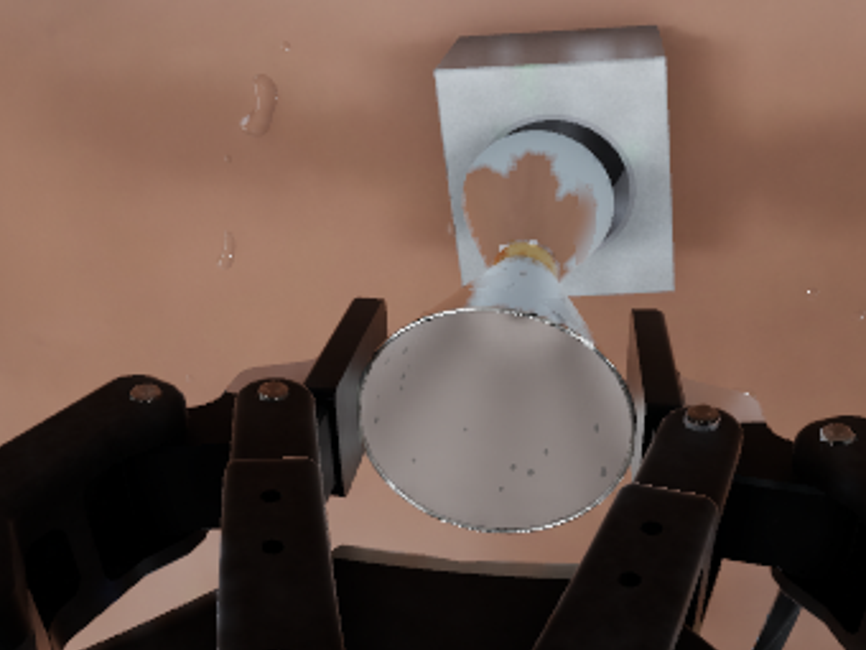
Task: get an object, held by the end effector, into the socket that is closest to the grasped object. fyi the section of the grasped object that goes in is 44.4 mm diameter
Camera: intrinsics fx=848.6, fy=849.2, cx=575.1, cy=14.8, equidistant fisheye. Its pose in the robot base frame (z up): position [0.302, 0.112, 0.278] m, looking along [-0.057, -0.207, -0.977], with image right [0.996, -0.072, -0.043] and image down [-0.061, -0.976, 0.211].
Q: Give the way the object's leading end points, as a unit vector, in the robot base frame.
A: [-0.03, -0.09, -1.00]

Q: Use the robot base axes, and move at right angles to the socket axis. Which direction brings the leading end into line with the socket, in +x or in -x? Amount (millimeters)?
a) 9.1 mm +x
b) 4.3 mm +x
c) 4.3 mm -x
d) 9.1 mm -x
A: b

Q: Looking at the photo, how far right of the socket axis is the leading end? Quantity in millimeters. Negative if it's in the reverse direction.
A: -4.3

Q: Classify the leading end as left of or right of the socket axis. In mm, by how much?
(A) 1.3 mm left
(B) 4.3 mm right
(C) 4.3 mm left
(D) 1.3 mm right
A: C

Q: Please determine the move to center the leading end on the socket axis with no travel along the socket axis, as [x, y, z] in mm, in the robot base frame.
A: [4.3, -0.4, 0.0]

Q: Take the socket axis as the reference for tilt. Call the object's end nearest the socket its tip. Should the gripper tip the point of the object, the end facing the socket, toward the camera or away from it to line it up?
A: Toward the camera

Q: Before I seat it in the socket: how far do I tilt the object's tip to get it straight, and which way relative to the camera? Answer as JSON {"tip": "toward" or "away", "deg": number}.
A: {"tip": "toward", "deg": 6}
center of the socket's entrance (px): [554, 190]
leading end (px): [537, 203]
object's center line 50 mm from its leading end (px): [524, 273]
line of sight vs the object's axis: 20 deg
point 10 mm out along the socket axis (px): [552, 204]
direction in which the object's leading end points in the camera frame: [0.02, -0.12, 0.99]
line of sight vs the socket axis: 24 deg
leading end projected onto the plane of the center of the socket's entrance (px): [540, 189]
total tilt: 6 deg
